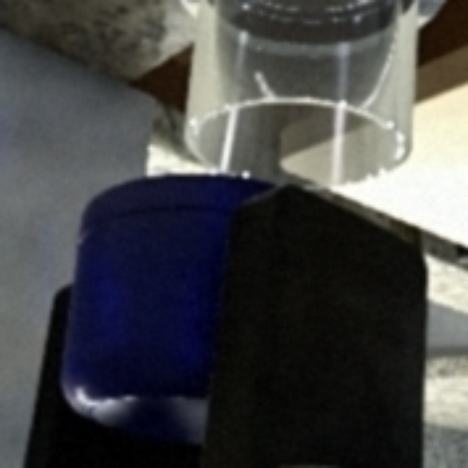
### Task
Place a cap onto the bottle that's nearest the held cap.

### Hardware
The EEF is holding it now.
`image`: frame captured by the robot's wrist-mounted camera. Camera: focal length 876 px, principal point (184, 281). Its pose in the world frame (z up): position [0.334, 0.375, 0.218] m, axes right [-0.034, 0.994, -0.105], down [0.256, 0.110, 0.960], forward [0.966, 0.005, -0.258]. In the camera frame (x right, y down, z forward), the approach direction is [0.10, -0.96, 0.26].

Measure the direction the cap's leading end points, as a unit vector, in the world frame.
[0.10, -0.01, -0.99]
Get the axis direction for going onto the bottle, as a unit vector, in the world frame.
[0.00, 0.00, -1.00]
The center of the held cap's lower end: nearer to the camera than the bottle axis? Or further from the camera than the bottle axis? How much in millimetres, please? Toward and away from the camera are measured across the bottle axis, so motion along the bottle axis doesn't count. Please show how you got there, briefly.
Leading end at (212, 234), bottle at (296, 146)
Gap along the axis ≈ 9.2 mm
Pushed straight on, it lands at (220, 161)
Its miss has a component of 20.6 px further from the camera
Scale that way ≈ 3.51 px/mm
Offset = 20.6 / 3.51 = 5.9 mm
Final answer: 5.9 mm further
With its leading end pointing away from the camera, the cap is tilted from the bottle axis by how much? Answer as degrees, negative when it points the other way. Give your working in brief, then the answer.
Leading end at (212, 234)
20 mm back along its center line: (198, 402)
If it were straight, that would be at (195, 405)
The difference has a component of 2.5 px nearer to the camera
At about 1.21 px/mm, that's 2.5 / 1.21 = 2.1 mm
Its rear end leans asin(2.1 / 20) = 6° that way, so its leading end points further from the camera
Final answer: 6
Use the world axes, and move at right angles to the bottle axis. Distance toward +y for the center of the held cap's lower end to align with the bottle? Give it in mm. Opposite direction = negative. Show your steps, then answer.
Move to the right ≈ 8.6 mm, along [-0.08, 1.00, 0.00]
Move further from the camera ≈ -5.9 mm, along [1.00, 0.08, 0.00]
y: 8.6 × 1.0 + -5.9 × 0.08 = 8.1 mm
Final answer: 8.1
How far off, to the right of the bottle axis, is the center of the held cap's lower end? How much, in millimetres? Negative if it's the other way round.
-8.6
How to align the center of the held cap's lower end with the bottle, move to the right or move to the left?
Right
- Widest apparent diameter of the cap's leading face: 265 px
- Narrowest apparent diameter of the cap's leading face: 109 px
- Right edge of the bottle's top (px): (411, 155)
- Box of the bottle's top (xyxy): [183, 93, 412, 188]
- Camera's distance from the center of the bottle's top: 10.0 cm
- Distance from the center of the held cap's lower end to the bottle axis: 10.4 mm
